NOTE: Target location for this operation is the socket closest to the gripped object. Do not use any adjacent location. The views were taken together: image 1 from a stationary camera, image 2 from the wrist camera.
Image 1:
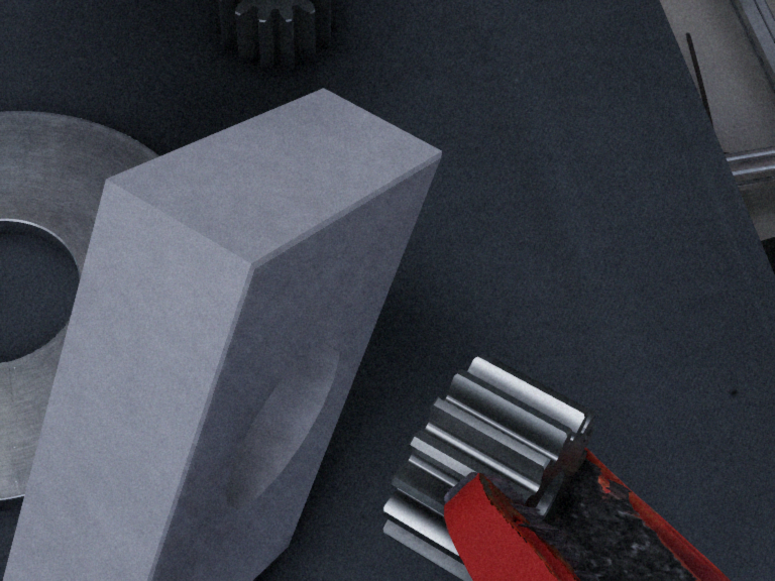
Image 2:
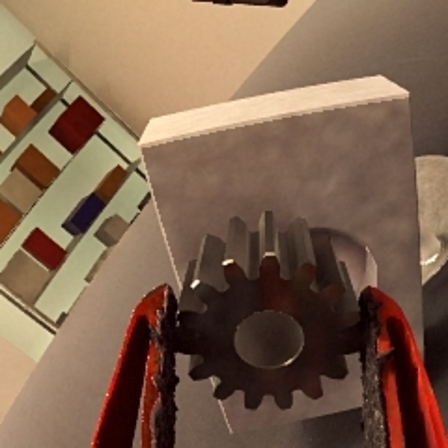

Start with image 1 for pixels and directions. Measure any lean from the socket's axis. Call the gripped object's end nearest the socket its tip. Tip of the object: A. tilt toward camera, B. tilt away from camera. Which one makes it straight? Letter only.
A
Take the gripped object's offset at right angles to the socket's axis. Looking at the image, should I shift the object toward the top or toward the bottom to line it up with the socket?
Shift it toward the bottom of the image.
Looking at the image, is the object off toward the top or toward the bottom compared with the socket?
It's off toward the top of the image.
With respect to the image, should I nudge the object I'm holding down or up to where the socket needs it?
down
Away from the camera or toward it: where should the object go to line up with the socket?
Away from it
